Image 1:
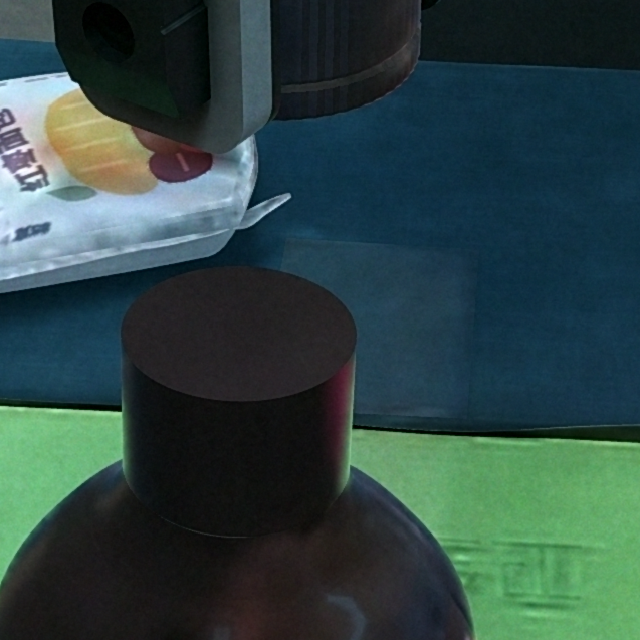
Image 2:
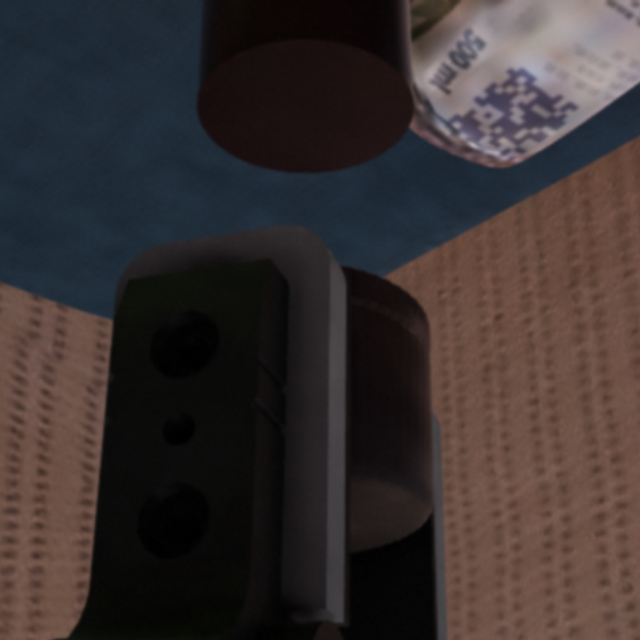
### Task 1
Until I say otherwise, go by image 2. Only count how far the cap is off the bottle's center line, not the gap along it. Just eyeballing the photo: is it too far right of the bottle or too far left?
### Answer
It's too far left.
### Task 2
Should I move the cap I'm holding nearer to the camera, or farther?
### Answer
I should move it farther.
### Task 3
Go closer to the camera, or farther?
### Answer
Farther.
